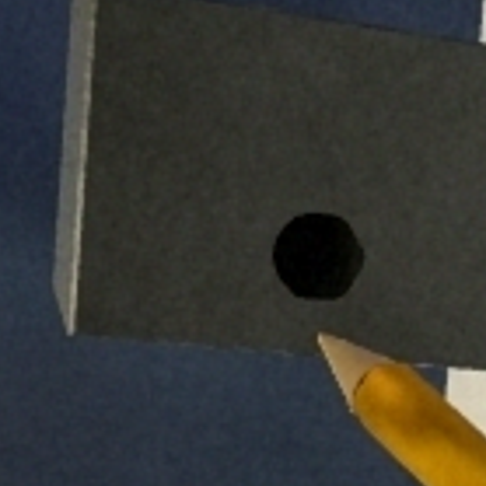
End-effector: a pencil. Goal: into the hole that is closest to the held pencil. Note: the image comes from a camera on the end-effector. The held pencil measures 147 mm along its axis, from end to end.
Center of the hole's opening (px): (319, 257)
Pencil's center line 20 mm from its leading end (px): (414, 423)
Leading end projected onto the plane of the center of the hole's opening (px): (281, 295)
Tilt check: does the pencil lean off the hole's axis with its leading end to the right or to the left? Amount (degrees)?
15° left
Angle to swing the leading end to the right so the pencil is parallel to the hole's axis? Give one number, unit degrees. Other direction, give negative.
+15
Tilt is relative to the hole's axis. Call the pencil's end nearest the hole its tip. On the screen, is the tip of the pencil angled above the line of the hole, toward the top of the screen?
Yes
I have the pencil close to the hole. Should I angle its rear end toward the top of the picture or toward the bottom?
Top
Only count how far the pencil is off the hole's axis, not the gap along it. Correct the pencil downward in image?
No
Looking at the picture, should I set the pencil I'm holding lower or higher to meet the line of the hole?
higher
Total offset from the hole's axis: 6.1 mm
